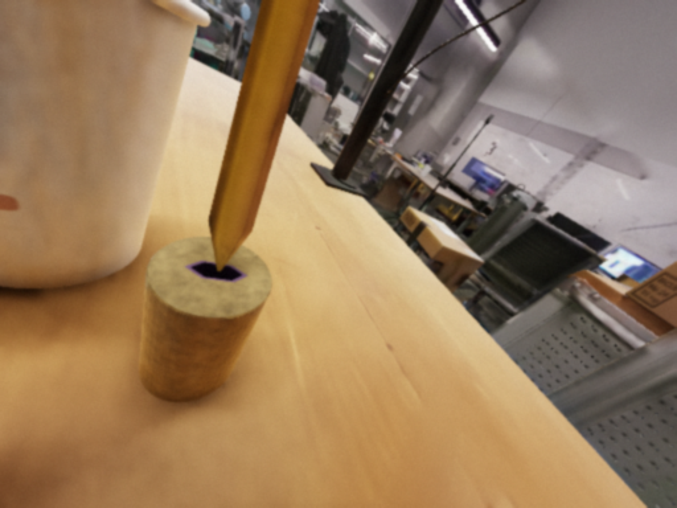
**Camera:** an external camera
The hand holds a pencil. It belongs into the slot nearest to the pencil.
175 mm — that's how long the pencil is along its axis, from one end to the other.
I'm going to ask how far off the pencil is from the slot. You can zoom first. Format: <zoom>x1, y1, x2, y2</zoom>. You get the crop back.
<zoom>130, 100, 340, 310</zoom>
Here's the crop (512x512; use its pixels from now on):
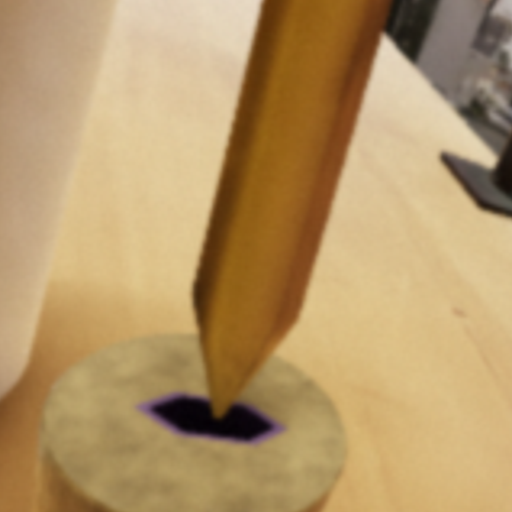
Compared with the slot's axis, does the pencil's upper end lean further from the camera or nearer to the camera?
further
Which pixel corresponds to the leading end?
(217, 417)
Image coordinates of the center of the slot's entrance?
(215, 418)
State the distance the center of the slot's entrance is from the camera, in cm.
8.3 cm
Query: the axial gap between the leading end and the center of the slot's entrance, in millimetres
0.5 mm
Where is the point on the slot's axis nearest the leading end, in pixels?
(215, 416)
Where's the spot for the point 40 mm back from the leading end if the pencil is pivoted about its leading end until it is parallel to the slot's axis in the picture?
(305, 120)
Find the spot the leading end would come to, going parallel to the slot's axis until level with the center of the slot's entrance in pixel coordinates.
(216, 420)
